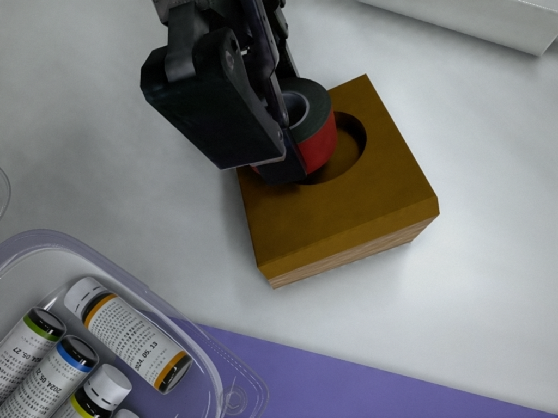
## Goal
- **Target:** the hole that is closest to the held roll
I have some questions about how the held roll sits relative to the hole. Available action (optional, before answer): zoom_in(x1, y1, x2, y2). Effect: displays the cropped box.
zoom_in(230, 90, 460, 320)
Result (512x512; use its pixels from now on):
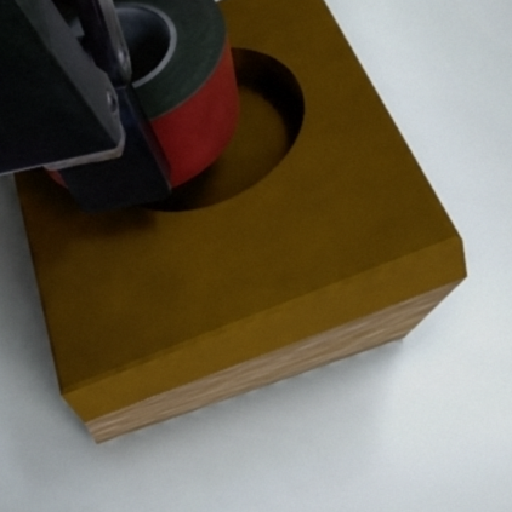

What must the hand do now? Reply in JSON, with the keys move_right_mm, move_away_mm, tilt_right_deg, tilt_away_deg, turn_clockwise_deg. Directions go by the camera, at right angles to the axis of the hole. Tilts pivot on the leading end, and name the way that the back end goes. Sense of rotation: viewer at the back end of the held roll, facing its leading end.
{"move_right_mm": 13.3, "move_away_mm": -5.3, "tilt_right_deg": -7, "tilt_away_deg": 2, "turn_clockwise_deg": 0}

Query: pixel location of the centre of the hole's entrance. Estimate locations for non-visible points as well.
(196, 125)

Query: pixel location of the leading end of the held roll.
(135, 119)

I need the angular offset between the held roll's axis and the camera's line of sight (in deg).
44

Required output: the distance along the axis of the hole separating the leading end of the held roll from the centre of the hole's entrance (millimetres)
6

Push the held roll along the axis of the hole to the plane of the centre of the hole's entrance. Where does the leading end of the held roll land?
(142, 134)

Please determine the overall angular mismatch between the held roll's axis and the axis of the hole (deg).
8
